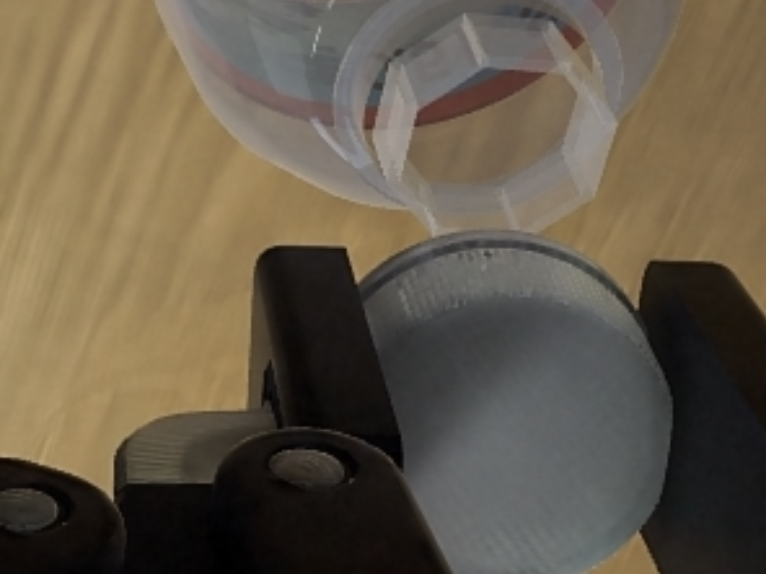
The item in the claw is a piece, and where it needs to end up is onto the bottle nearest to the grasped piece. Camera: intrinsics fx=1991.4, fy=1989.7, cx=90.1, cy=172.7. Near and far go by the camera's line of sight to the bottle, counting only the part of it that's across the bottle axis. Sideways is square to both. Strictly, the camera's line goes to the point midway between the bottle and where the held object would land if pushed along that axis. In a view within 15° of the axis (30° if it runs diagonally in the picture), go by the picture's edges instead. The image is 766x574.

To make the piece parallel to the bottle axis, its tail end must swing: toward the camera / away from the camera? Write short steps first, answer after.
Leading end at (480, 384)
10 mm back along its center line: (500, 438)
If it were straight, that would be at (506, 462)
The difference has a component of 22.3 px toward the camera
At about 9.1 px/mm, that's 22.3 / 9.1 = 2.5 mm
Its tail end leans asin(2.5 / 10) = 14° that way, so its leading end points away from the camera
Final answer: Away
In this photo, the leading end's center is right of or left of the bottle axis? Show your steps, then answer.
Leading end at (480, 384), bottle at (501, 152)
Gap along the axis ≈ 36.2 mm
Pushed straight on, it lands at (403, 155)
Its miss has a component of 93.2 px left
Scale that way ≈ 10.05 px/mm
Offset = 93.2 / 10.05 = 9.3 mm
Final answer: Left
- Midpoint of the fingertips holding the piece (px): (480, 356)
